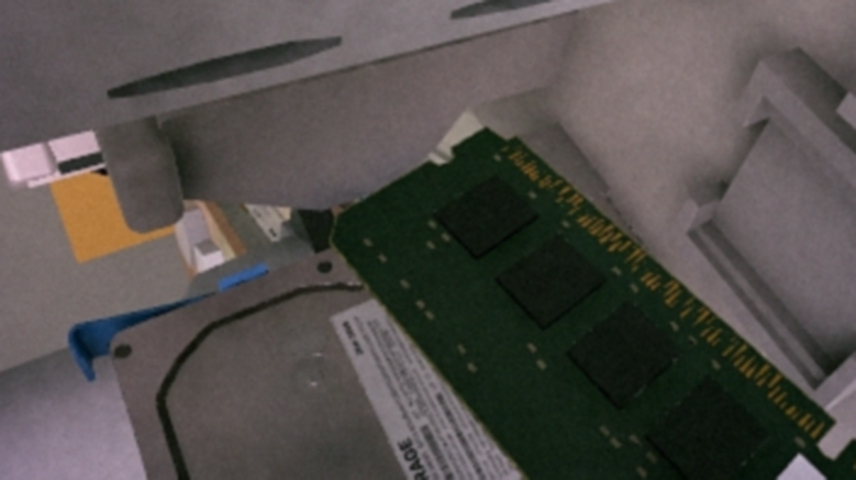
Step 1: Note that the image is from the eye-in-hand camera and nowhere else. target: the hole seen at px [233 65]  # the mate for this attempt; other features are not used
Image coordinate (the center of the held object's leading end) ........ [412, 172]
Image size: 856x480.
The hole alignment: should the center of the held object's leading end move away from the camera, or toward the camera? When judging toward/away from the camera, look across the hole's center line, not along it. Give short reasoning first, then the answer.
Leading end at [412, 172], hole at [233, 65]
Gap along the axis ≈ 23.0 mm
Pushed straight in, it lands at [347, 68]
Its miss has a component of 54.9 px away from the camera
Scale that way ≈ 4.69 px/mm
Offset = 54.9 / 4.69 = 11.7 mm
Answer: Toward

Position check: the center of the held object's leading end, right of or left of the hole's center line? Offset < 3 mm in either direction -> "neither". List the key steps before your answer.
Leading end at [412, 172], hole at [233, 65]
Gap along the axis ≈ 23.0 mm
Pushed straight in, it lands at [347, 68]
Its miss has a component of 98.1 px right
Scale that way ≈ 6.82 px/mm
Offset = 98.1 / 6.82 = 14.4 mm
Answer: Right

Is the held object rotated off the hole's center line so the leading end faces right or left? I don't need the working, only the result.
Left
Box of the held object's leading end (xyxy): [327, 125, 487, 224]
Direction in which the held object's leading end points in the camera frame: [-0.66, -0.58, 0.48]
